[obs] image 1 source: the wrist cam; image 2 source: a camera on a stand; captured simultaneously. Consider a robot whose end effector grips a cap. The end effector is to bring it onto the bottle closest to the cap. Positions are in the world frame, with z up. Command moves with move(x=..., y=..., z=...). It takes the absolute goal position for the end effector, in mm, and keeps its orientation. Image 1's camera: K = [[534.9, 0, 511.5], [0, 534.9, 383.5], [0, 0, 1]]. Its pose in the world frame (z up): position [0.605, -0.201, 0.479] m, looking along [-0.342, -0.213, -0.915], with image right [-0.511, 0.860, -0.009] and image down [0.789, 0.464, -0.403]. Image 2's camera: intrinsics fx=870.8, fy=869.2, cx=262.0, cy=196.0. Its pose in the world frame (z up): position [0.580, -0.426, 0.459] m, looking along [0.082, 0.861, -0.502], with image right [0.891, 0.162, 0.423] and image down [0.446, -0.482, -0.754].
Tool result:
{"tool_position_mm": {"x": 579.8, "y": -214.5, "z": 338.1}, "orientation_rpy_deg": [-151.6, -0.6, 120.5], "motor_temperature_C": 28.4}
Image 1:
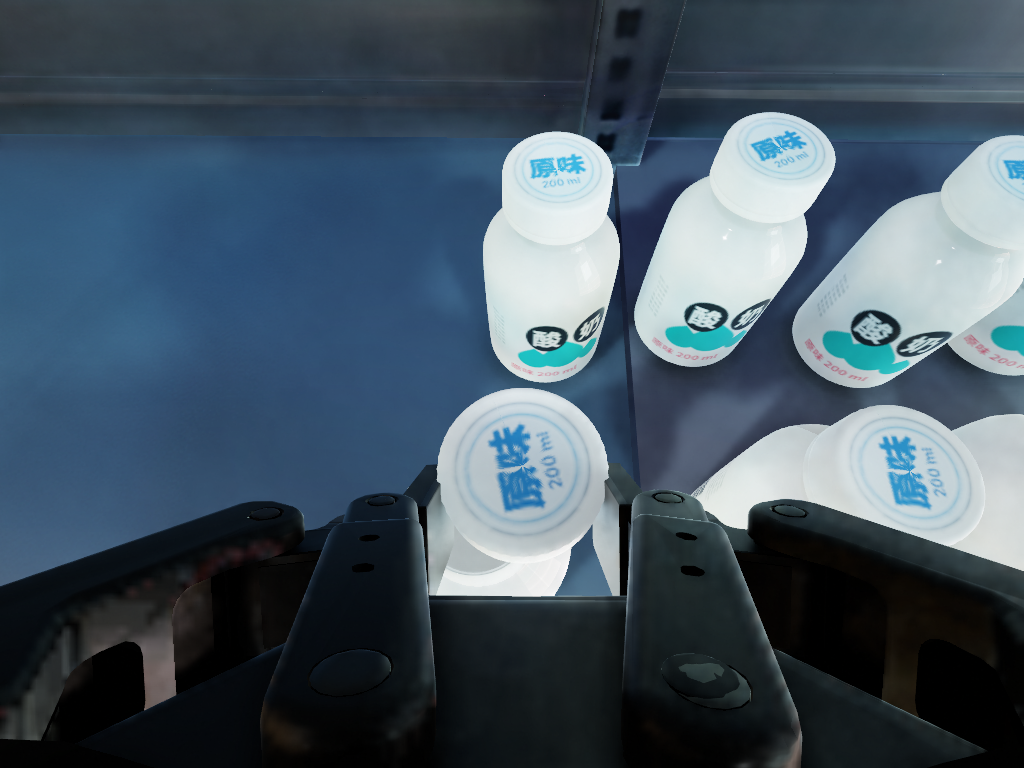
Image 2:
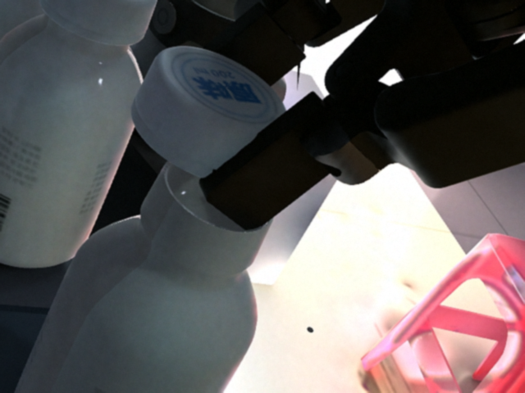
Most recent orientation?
[-151.6, -0.6, 120.5]
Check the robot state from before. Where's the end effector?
{"x": 579.8, "y": -214.5, "z": 338.1}
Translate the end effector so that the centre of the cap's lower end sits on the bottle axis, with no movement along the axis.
move(x=591.6, y=-222.0, z=338.1)
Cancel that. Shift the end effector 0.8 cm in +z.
move(x=579.8, y=-214.5, z=346.1)
